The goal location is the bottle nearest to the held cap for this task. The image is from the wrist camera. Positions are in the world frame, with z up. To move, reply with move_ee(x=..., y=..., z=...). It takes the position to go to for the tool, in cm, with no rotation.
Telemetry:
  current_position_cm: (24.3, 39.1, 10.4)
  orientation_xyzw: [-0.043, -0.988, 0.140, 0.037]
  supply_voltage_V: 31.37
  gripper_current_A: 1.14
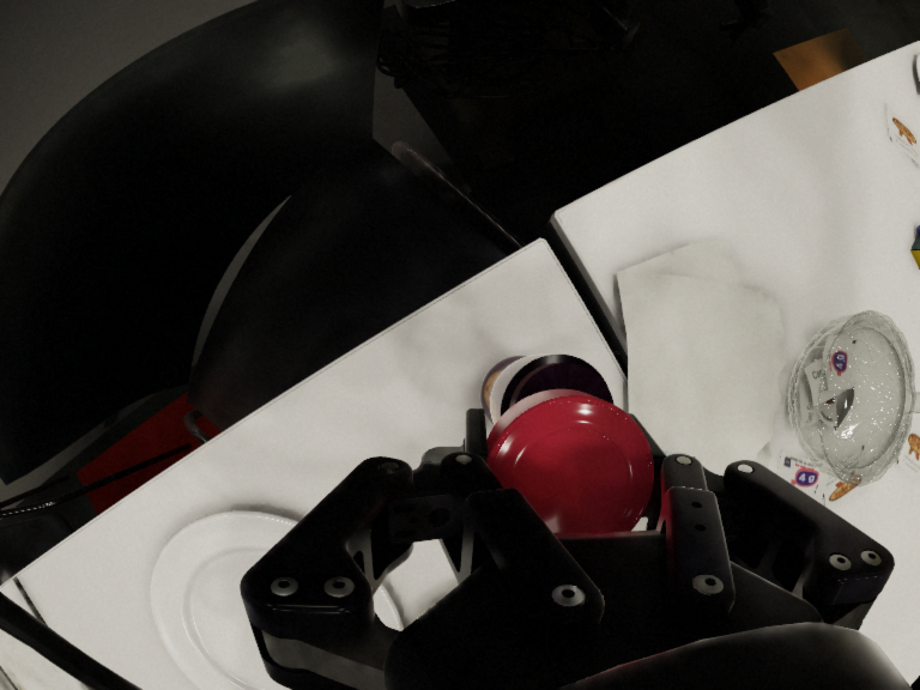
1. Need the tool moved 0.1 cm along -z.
move_ee(x=24.3, y=39.1, z=10.3)
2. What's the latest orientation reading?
[-0.043, -0.988, 0.140, 0.037]
